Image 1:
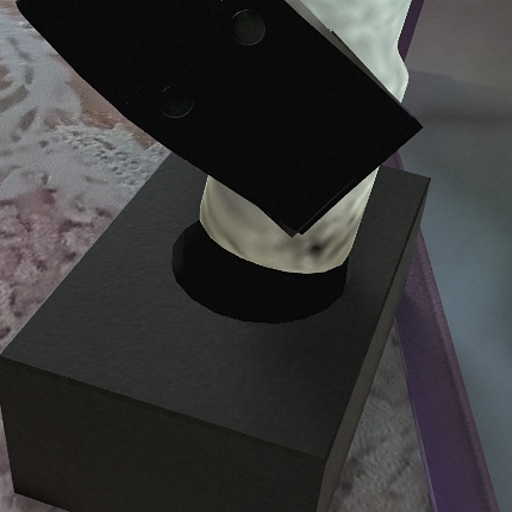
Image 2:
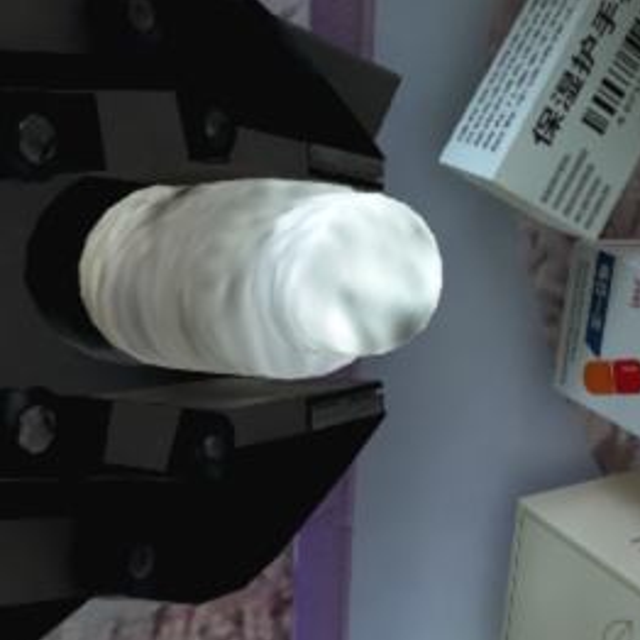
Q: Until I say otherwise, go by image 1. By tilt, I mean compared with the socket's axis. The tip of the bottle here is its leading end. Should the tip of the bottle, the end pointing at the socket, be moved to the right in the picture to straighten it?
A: Yes
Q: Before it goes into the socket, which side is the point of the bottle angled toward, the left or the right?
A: It's angled toward the left.
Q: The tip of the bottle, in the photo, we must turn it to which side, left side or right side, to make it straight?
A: right
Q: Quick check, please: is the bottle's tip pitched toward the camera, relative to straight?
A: Yes
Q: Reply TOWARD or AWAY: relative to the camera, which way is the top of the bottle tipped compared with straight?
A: AWAY
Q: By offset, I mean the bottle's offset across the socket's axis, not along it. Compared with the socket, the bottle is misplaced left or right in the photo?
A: Right
